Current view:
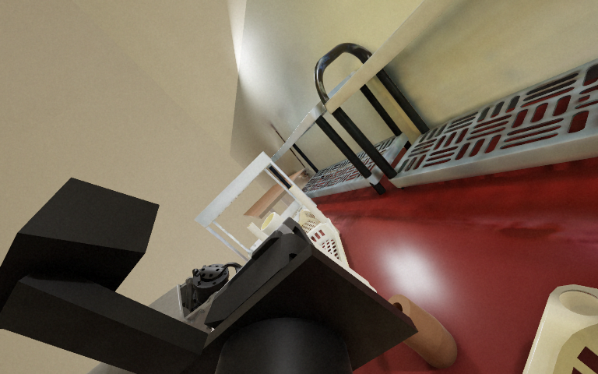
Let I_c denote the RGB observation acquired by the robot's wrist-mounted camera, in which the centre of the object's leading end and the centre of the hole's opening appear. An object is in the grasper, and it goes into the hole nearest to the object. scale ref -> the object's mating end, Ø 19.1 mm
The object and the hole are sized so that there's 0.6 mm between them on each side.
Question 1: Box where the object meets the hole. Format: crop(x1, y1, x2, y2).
crop(330, 250, 430, 350)
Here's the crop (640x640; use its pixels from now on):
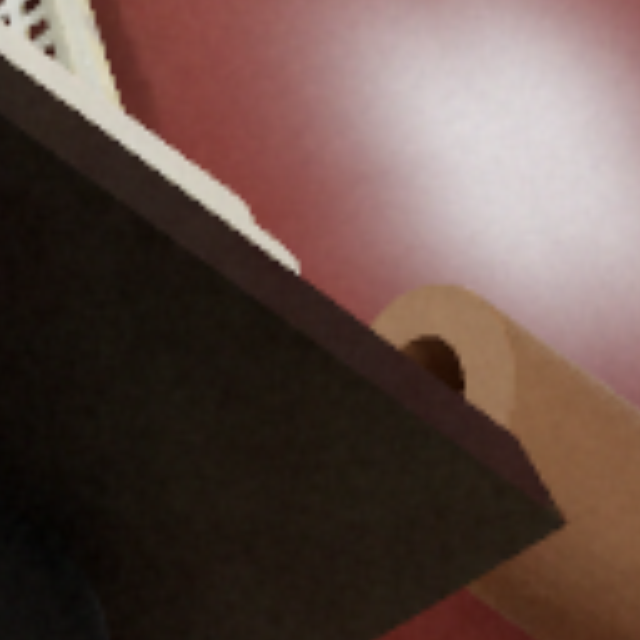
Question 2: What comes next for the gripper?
Tilt the object's rear end 19 deg away from the camera, pivoting on its leading end. Shift the object 2.6 mm towards the camera. Then push it straight in.
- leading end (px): (262,286)
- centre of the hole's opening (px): (417,397)
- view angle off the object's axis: 42 deg
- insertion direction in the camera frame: [0.82, 0.58, -0.05]
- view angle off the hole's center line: 55 deg
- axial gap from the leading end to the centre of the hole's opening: 29.2 mm
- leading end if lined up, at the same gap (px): (270,291)
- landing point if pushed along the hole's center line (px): (407,391)
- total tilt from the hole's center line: 19 deg
